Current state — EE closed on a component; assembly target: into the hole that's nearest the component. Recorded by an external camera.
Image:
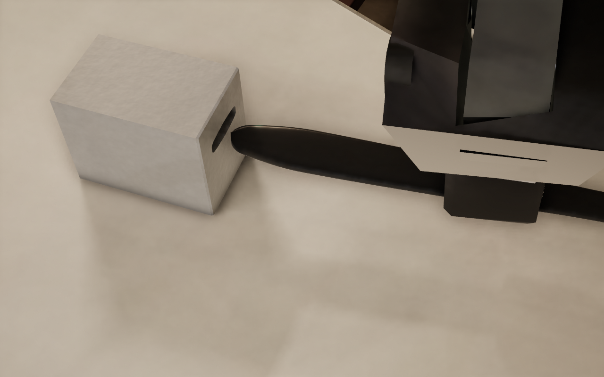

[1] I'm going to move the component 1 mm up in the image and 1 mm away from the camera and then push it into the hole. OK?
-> No. That move goes the wrong way. Tilt the component's rear end 4° down in the image and 4° toward the camera, pivoting on its leading end. Move the component 1 mm up in the image and 1 mm toward the camera. Then push it straight in.
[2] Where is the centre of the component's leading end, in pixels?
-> (230, 136)
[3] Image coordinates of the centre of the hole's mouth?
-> (224, 129)
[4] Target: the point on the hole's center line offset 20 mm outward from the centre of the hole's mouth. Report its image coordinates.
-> (300, 148)
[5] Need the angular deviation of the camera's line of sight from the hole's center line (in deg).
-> 70
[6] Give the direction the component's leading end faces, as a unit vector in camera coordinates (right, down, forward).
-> [-0.97, -0.18, 0.17]
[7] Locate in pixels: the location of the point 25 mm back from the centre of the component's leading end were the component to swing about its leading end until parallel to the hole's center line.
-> (326, 161)
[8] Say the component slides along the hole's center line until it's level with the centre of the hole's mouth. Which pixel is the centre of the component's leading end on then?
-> (224, 134)
